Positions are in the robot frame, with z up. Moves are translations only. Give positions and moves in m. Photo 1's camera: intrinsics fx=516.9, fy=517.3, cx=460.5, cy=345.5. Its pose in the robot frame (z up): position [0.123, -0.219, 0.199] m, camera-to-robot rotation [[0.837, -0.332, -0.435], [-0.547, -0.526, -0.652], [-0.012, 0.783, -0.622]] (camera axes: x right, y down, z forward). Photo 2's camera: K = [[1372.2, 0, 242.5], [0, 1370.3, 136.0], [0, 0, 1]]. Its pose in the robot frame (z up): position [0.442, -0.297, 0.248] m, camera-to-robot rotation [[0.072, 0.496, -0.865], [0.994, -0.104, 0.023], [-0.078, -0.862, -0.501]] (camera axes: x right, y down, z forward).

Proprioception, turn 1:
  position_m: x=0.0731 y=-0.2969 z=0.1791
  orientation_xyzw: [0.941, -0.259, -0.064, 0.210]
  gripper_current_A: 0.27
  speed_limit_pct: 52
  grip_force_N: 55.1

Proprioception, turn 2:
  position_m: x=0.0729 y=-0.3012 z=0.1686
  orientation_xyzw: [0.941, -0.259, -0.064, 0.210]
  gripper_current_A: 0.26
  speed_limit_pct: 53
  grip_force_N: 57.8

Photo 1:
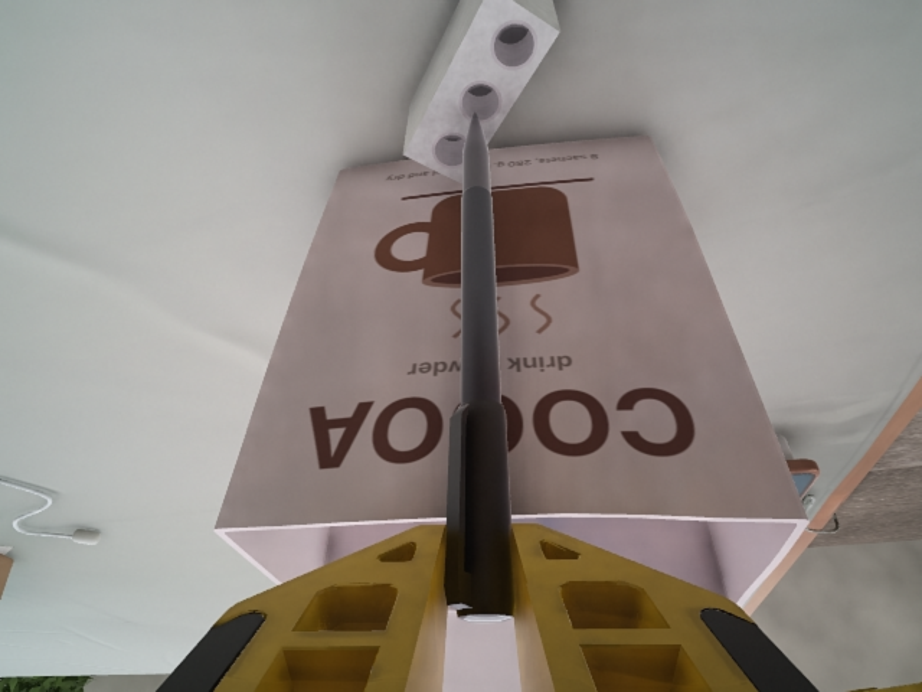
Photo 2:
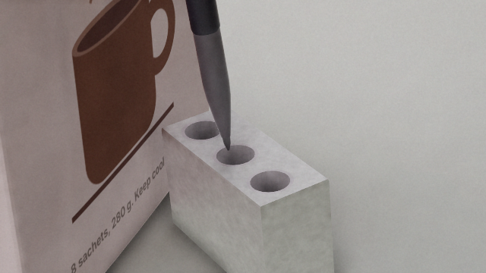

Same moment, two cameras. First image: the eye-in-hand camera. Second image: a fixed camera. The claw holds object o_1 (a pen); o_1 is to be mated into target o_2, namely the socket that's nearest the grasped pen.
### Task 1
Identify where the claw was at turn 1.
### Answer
x=0.0731 y=-0.2969 z=0.1791
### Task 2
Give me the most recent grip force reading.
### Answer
57.8 N
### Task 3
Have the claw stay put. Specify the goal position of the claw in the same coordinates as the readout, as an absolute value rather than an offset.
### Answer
x=0.0729 y=-0.3012 z=0.1686
